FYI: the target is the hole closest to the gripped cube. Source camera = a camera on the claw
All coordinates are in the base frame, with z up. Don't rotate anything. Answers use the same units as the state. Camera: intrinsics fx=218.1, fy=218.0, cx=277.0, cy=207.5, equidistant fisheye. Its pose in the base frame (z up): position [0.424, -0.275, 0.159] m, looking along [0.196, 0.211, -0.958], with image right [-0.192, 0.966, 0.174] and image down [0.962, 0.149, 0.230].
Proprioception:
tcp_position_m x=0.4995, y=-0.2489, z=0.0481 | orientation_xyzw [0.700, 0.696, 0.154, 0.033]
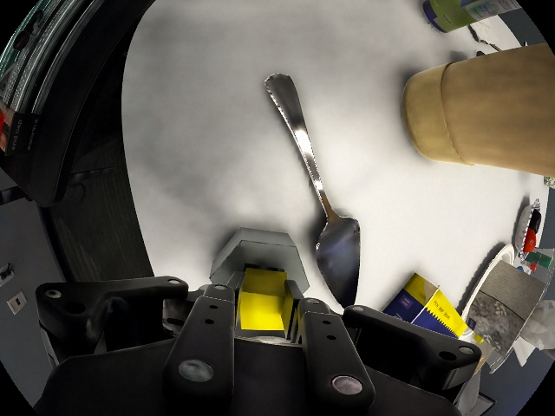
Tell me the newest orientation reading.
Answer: [0.700, 0.696, 0.154, 0.033]
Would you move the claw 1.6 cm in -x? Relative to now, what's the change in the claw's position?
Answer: x=-0.0160, y=0.0000, z=0.0000
